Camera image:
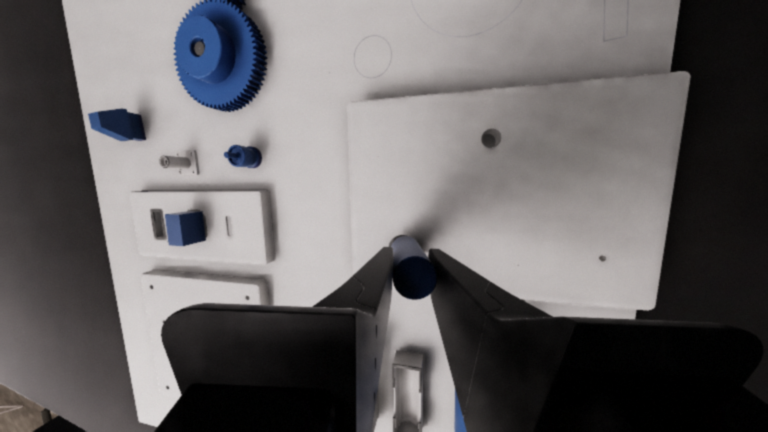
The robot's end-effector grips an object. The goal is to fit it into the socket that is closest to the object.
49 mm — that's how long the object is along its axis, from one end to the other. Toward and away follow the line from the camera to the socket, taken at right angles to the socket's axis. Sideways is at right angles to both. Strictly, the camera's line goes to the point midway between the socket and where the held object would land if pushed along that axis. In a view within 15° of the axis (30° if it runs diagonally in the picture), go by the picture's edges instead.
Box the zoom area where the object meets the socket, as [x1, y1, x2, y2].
[320, 200, 440, 320]
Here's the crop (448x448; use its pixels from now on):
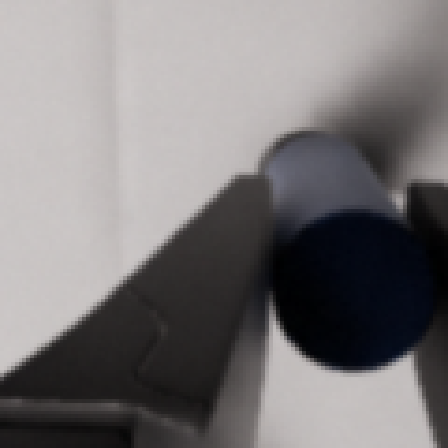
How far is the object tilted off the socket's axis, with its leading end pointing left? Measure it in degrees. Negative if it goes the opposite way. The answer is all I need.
9
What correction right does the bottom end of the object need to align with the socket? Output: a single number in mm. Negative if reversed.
-1.0
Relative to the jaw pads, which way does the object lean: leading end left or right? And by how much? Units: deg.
0 degrees
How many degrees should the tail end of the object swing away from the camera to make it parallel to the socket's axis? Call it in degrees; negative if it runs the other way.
10
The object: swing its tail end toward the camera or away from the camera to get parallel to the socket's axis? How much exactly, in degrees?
10 degrees away
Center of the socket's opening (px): (310, 185)
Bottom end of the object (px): (317, 186)
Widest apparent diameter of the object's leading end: 108 px
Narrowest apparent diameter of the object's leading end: 106 px
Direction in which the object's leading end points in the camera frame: [0.01, -0.07, 1.00]
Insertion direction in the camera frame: [0.23, -0.15, 0.96]
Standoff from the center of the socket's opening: 2.6 mm
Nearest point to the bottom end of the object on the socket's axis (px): (307, 190)
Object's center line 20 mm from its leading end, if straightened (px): (294, 229)
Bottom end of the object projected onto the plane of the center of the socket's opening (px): (320, 181)
